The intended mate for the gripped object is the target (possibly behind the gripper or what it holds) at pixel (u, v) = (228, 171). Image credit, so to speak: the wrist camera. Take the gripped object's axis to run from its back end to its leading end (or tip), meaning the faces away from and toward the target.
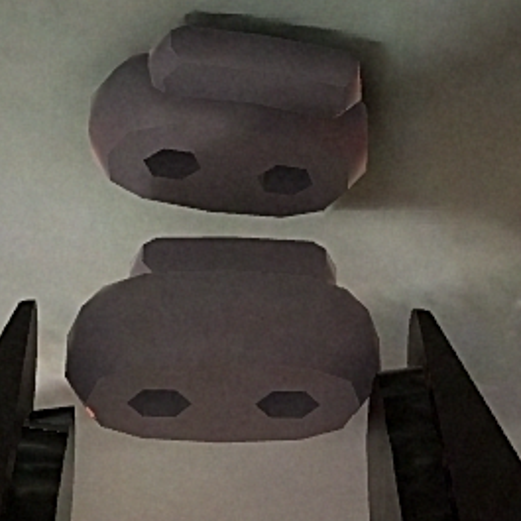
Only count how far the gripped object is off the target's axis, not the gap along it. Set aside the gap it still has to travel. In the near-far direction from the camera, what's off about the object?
It's too near the camera.
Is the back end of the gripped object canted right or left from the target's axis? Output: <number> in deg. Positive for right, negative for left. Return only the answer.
1
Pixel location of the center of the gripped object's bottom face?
(224, 313)
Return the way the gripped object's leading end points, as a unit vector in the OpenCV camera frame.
[-0.01, -0.76, 0.65]
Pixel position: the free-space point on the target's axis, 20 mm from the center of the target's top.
(225, 410)
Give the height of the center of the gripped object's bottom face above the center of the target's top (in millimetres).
13.4
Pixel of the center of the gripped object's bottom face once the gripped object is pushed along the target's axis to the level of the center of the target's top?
(226, 157)
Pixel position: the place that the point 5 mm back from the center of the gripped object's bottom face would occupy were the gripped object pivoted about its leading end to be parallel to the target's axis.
(223, 376)
